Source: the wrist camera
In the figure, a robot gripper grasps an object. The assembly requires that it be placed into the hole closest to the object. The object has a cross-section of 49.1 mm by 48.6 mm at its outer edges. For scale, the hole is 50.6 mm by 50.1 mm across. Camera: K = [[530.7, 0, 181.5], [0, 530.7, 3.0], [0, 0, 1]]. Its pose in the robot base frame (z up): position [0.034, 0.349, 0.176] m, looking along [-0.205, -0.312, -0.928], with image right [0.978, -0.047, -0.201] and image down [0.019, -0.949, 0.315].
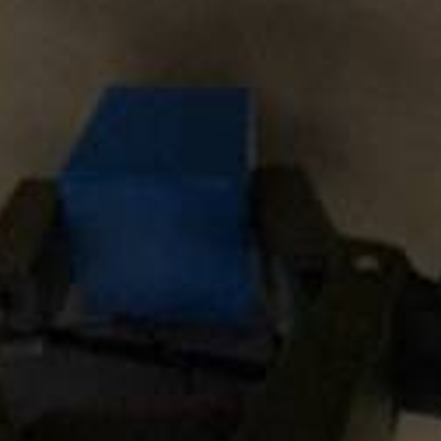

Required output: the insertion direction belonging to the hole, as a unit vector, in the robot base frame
[0.00, -1.00, 0.00]
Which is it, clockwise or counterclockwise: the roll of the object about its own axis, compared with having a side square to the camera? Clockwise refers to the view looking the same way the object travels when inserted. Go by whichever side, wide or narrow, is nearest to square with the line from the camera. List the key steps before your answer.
Across its leading end, its midline runs from (105, 250) to (253, 260)
Square to the camera, that would run from (102, 264) to (252, 246)
So it's rolled about 14° clockwise
=> clockwise
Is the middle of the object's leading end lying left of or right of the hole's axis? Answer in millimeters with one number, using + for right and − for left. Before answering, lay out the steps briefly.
Leading end at (177, 255), hole at (179, 259)
Gap along the axis ≈ 3.4 mm
Pushed straight in, it lands at (178, 264)
Its miss has a component of 1.6 px left
Scale that way ≈ 3.06 px/mm
Offset = 1.6 / 3.06 = 0.5 mm
=> -0.5
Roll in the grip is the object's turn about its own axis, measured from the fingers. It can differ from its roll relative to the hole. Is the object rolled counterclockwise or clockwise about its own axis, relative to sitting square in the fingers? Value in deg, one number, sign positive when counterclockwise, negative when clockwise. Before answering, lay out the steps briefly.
Across its leading end, its midline runs from (105, 250) to (253, 260)
Square in the fingers, that would run from (102, 261) to (252, 250)
So it's rolled about 10° clockwise
=> -10
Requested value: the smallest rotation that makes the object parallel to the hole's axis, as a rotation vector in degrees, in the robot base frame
[-2, 0, -1]
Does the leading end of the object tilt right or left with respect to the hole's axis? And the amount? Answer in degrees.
1 deg right
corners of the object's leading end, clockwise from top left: (123, 200), (255, 207), (251, 331), (81, 316)
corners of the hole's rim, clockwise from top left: (128, 201), (261, 214), (250, 339), (78, 313)
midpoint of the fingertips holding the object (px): (163, 193)
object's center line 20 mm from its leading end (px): (172, 205)
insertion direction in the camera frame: [0.05, 0.95, 0.31]
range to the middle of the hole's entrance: 19.4 cm
